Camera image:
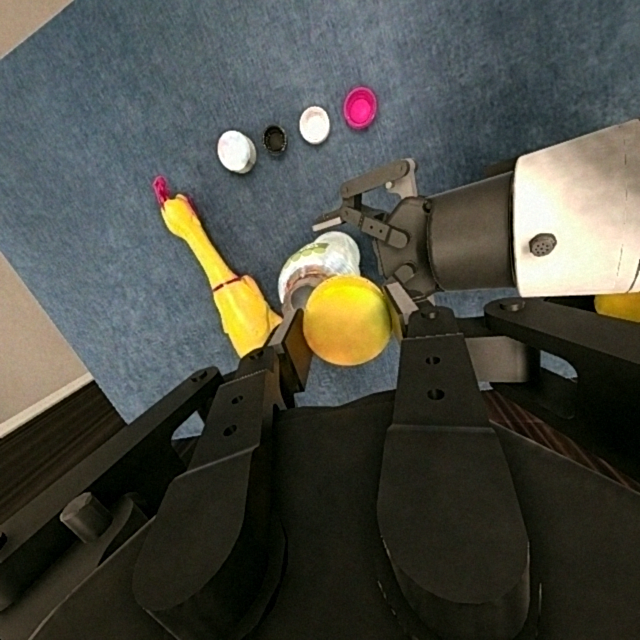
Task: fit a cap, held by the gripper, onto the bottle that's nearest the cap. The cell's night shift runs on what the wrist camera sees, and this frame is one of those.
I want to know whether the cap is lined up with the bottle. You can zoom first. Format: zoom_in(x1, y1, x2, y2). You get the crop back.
zoom_in(240, 160, 460, 380)
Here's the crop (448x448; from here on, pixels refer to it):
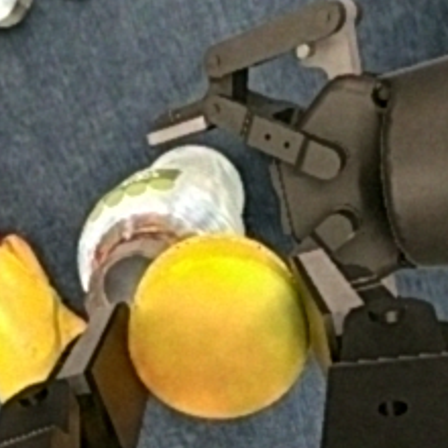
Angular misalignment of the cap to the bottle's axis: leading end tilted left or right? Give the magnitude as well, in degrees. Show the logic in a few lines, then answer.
Leading end at [216, 313]
10 mm back along its center line: [217, 330]
If it were straight, that would be at [213, 329]
The difference has a component of 3.5 px right
At about 4.49 px/mm, that's 3.5 / 4.49 = 0.8 mm
Its back end leans asin(0.8 / 10) = 5° that way, so its leading end points left
=> left, 5°
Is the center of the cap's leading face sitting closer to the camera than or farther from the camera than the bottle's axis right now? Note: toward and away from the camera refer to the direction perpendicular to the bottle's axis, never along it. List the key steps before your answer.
Leading end at [216, 313], bottle at [138, 304]
Gap along the axis ≈ 26.4 mm
Pushed straight on, it lands at [221, 279]
Its miss has a component of 51.9 px closer to the camera
Scale that way ≈ 3.21 px/mm
Offset = 51.9 / 3.21 = 16.2 mm
=> closer
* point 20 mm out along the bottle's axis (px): [124, 331]
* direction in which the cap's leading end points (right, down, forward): [0.07, -0.40, 0.91]
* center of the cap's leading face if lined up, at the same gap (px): [119, 341]
